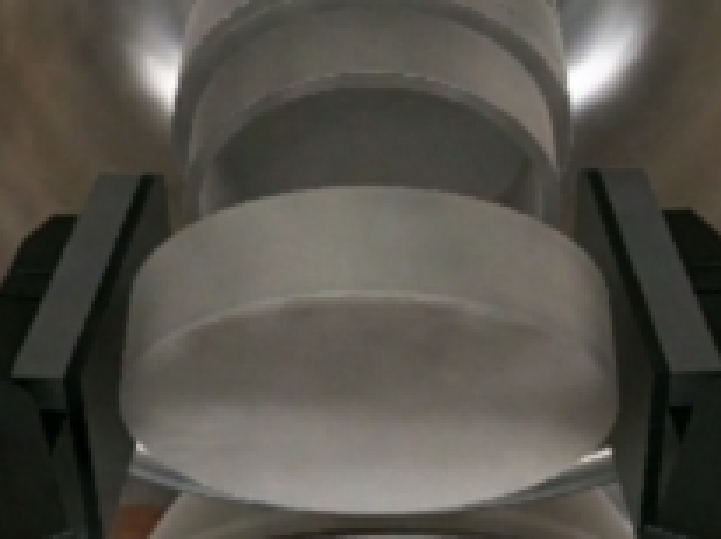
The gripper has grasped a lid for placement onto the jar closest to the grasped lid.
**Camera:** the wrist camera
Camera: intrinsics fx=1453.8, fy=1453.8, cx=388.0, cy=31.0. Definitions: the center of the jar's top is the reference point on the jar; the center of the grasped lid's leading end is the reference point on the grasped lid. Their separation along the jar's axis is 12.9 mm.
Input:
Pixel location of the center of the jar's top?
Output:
(372, 214)
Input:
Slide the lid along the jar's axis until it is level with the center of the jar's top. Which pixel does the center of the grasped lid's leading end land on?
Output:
(371, 225)
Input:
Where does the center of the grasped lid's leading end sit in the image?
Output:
(370, 314)
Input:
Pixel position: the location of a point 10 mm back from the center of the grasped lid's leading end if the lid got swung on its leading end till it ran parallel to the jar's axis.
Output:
(369, 391)
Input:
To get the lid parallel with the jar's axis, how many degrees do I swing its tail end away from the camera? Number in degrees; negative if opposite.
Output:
-11
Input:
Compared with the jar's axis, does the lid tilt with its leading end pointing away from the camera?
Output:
no
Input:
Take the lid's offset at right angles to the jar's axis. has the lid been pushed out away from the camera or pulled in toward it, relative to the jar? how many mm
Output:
pushed out away from the camera, 2 mm
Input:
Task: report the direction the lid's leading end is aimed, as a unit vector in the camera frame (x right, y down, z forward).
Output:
[0.00, -0.78, 0.63]
